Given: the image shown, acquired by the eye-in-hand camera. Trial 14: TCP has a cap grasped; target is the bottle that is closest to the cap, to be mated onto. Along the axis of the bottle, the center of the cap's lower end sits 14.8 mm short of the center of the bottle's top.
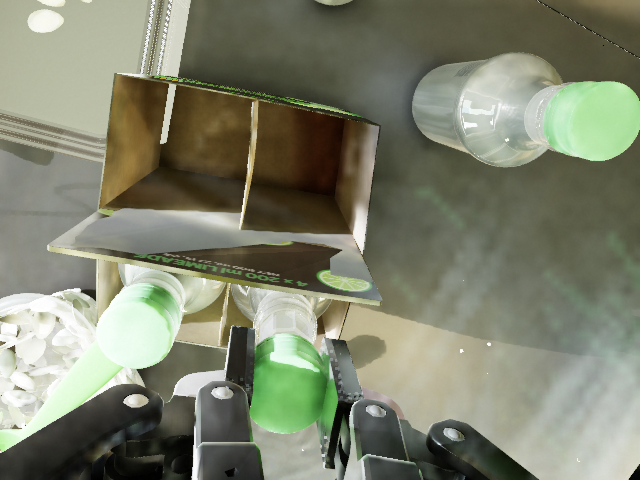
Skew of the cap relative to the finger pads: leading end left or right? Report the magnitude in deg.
0°
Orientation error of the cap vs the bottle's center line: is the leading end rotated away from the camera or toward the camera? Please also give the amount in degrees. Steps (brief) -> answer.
If it were straight, the cap would be seen about 31° from end-on
It's seen about 26° from end-on
Its back end leans 31 - 26 = 5° toward the camera, so its leading end points away from the camera
=> away, 5°
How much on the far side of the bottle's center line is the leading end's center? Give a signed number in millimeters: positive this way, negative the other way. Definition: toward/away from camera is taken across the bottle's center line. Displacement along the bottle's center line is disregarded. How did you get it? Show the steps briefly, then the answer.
Leading end at (284, 369), bottle at (286, 352)
Gap along the axis ≈ 14.8 mm
Pushed straight on, it lands at (283, 346)
Its miss has a component of 5.4 px toward the camera
Scale that way ≈ 2.53 px/mm
Offset = 5.4 / 2.53 = 2.1 mm
=> -2.1
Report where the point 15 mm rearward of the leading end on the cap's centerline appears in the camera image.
(286, 392)
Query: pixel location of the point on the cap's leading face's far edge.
(285, 404)
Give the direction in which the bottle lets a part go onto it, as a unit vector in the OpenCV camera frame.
[-0.08, -0.29, 0.95]
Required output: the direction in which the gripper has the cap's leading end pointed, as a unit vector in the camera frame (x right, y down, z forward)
[-0.11, -0.21, 0.97]
